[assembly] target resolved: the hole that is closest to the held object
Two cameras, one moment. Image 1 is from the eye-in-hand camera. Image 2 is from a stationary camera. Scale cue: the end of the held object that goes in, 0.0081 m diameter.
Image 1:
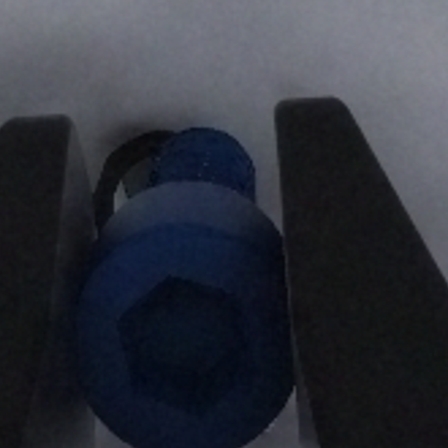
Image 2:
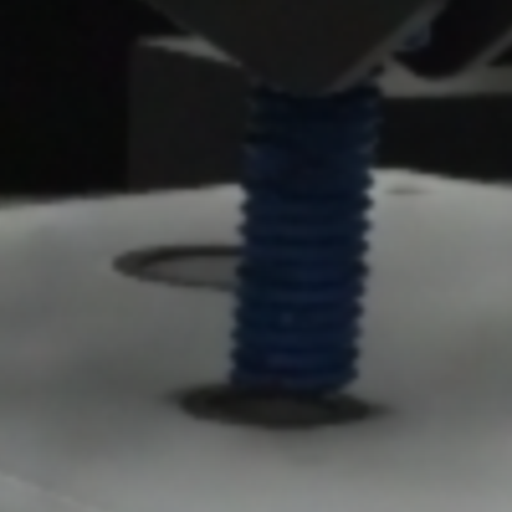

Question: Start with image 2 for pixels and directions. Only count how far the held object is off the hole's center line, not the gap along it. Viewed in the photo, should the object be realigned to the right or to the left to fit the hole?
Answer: Left
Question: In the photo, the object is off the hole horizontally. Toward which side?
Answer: The right side
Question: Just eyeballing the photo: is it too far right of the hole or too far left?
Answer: It's too far right.
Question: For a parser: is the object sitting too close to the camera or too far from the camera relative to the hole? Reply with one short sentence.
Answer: It is too close to the camera.
